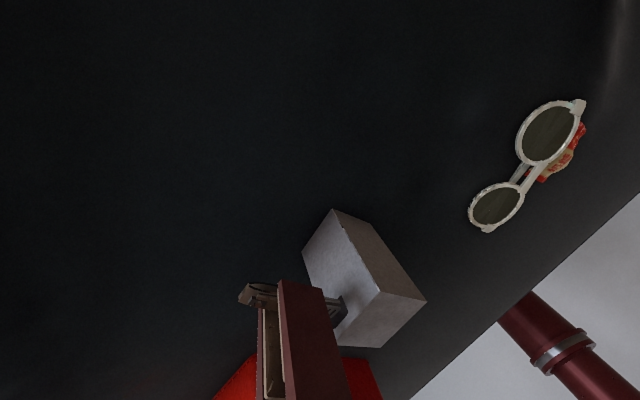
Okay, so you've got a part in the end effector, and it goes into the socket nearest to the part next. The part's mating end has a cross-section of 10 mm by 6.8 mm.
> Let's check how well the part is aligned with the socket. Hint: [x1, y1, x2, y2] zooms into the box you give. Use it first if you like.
[280, 250, 380, 350]
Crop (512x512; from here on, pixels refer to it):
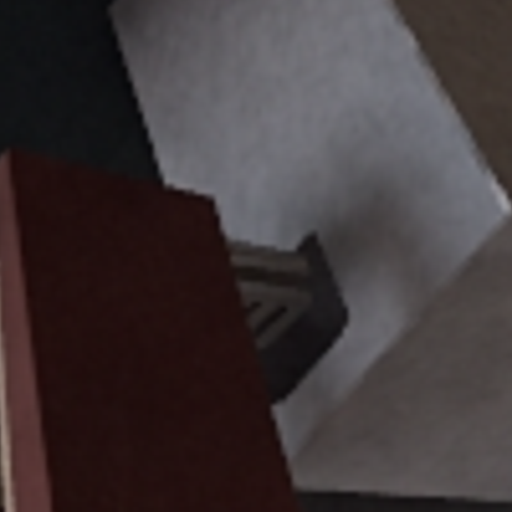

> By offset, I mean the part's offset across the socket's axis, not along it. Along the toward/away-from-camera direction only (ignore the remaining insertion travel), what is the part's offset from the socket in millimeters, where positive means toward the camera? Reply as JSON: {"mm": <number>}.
{"mm": 2}

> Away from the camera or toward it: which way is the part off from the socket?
toward

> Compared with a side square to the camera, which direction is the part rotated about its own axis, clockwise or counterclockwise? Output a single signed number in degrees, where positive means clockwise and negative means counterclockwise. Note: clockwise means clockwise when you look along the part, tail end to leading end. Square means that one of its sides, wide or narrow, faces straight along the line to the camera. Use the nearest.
-36
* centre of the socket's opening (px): [293, 318]
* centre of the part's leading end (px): [287, 301]
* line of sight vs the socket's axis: 50°
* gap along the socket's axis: 2 mm
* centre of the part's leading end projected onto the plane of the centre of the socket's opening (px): [305, 304]
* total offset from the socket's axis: 2 mm
